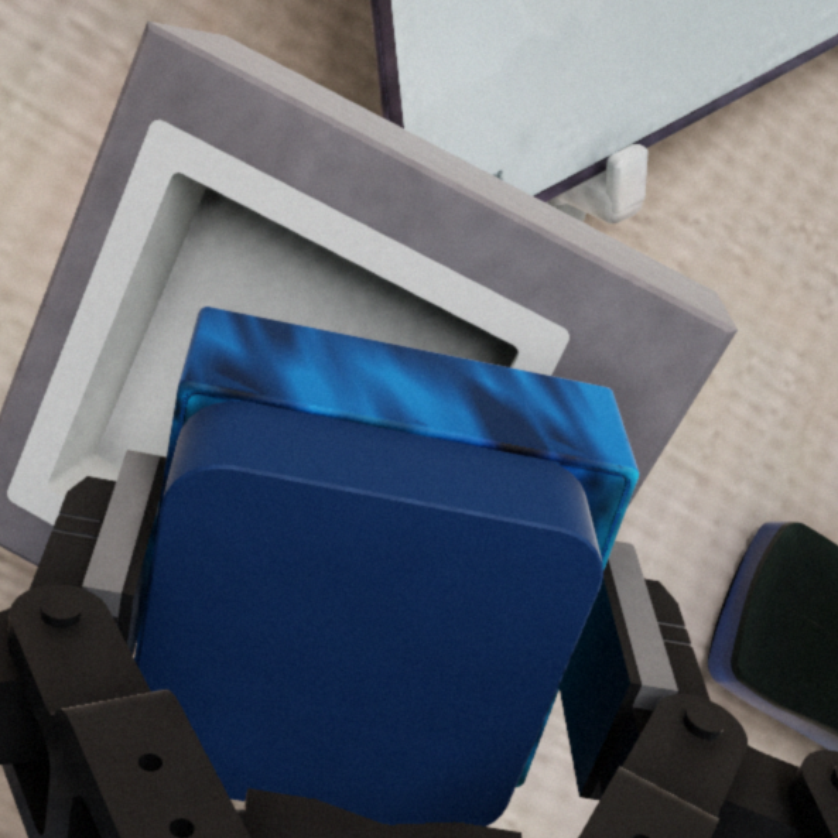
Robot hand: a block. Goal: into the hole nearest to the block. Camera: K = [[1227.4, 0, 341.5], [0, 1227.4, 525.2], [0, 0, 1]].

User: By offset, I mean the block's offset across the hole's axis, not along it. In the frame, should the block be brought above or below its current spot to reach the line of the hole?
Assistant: Above
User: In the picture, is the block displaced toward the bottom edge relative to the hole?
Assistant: Yes
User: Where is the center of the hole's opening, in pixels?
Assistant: (274, 429)
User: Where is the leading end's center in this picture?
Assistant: (371, 517)
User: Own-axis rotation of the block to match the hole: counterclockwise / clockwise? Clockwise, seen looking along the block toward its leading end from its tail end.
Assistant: clockwise
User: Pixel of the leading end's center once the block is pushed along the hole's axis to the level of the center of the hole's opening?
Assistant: (389, 487)
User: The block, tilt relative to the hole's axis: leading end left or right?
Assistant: left
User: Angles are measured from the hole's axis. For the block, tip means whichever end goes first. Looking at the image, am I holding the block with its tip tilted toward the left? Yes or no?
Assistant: Yes
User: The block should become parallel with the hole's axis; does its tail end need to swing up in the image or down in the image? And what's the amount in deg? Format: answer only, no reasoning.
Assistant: up, 16 degrees
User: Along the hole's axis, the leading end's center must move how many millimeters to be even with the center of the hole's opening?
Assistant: 18 mm
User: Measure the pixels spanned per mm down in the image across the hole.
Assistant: 5.4
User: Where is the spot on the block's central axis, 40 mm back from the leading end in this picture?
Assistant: (370, 680)
